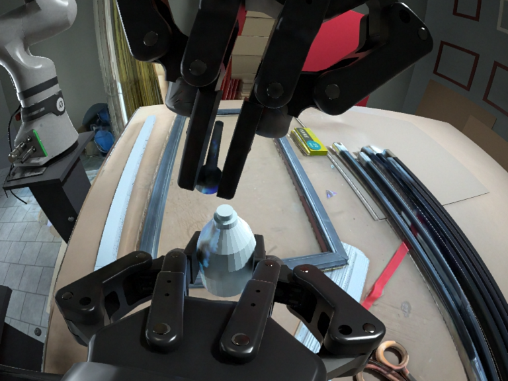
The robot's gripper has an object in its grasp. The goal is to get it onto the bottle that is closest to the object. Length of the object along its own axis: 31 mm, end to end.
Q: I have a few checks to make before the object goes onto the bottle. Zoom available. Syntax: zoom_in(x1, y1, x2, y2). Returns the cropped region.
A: zoom_in(140, 120, 310, 290)
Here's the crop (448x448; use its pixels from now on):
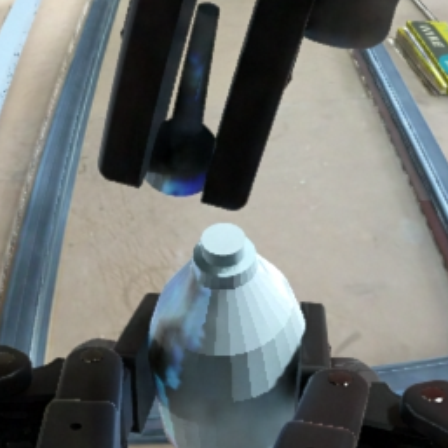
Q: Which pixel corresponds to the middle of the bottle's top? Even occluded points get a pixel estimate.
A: (223, 238)
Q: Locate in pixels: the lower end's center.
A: (179, 165)
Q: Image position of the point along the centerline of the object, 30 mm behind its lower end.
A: (206, 14)
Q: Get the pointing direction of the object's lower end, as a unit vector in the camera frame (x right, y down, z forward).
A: [-0.26, 0.62, 0.74]
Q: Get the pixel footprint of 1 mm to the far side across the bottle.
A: 3.6
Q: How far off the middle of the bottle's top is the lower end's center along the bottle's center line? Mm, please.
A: 24.9 mm
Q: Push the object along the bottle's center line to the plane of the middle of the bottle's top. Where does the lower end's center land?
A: (189, 266)
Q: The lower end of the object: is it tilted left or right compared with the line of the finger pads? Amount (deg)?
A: right, 3°
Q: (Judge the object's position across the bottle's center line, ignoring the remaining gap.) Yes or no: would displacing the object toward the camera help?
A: No
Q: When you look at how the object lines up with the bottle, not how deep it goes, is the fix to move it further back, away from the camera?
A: Yes
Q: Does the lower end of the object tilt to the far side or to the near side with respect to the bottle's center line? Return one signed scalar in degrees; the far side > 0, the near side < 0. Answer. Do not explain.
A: 10
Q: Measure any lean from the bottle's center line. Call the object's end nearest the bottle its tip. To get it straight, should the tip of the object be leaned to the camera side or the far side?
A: Lean it 10° to the camera side.
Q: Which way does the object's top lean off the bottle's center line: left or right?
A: right
